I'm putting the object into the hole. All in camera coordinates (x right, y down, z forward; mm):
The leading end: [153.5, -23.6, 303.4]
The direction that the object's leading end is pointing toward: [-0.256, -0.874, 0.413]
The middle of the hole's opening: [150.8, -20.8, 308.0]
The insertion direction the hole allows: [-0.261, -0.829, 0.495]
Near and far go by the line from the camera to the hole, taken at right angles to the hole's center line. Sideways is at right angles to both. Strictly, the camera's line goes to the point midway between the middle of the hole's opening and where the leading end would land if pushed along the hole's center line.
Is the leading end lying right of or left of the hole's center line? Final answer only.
right
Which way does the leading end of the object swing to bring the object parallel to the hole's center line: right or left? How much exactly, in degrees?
left, 3.4°
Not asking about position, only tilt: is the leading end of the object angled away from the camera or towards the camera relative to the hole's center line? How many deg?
towards, 4.1°
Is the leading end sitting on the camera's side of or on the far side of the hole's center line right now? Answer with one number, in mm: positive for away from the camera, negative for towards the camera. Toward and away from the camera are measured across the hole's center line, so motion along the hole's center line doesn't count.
-2.7
